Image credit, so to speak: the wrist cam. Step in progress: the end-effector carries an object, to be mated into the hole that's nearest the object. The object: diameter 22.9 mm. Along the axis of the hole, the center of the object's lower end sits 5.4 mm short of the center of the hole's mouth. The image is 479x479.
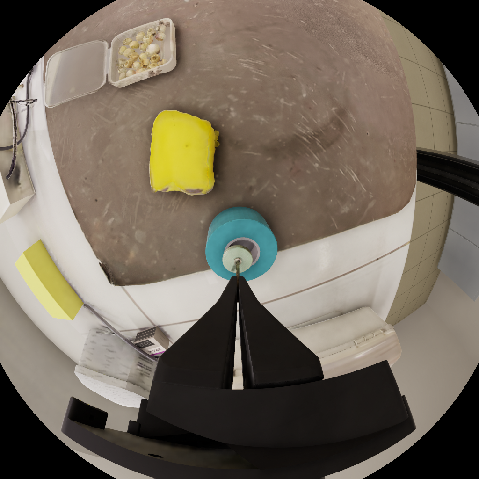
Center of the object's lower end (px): x=237, y=257
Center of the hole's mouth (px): x=242, y=253
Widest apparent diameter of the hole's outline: 31 px
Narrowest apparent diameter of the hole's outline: 27 px
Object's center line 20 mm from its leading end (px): x=238, y=272
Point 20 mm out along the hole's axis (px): x=245, y=268
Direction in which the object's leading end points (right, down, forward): [-0.06, -0.42, 0.90]
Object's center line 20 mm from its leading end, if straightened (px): x=239, y=273
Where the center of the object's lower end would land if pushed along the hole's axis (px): x=236, y=254

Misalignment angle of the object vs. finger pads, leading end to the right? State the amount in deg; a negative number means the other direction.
-3

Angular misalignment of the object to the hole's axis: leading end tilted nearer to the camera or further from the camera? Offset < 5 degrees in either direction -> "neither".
neither

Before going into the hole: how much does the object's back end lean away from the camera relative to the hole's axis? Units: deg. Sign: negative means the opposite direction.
-2
